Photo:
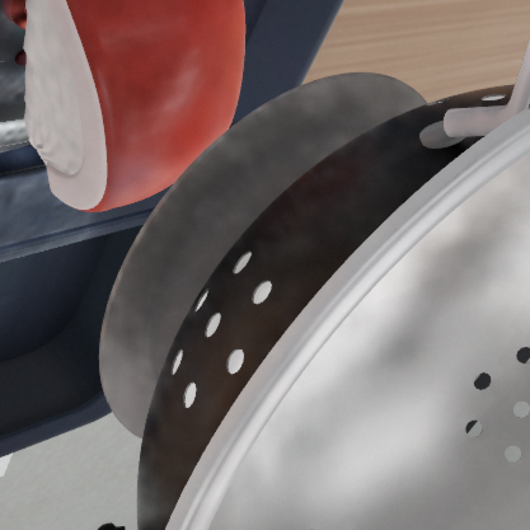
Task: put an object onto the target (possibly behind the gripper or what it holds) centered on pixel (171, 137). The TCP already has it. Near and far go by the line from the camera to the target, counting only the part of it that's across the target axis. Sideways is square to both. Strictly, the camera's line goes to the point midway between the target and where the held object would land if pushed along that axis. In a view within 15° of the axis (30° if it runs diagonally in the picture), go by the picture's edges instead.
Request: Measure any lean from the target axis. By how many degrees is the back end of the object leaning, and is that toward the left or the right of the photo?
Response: 7°, toward the right.
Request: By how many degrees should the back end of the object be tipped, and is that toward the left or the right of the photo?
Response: 7°, toward the left.
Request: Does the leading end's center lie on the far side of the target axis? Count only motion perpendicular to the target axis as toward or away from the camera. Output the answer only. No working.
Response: no
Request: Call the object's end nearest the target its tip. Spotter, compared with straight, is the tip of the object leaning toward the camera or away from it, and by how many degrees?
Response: Away from the camera, 11°
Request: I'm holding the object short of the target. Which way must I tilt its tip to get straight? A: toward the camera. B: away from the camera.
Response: A
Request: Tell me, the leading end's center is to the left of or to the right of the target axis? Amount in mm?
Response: left, 1 mm
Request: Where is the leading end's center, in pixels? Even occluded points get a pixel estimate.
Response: (282, 270)
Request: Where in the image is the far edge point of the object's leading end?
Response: (355, 346)
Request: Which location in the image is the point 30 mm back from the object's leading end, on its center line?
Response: (439, 403)
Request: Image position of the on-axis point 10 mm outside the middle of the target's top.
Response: (208, 178)
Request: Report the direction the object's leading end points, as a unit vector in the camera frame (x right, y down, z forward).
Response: [-0.60, -0.53, 0.60]
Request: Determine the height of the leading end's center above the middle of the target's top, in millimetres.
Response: 34 mm
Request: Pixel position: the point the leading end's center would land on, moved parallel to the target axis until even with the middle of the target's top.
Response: (147, 115)
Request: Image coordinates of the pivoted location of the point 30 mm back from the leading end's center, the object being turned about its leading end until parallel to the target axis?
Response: (426, 435)
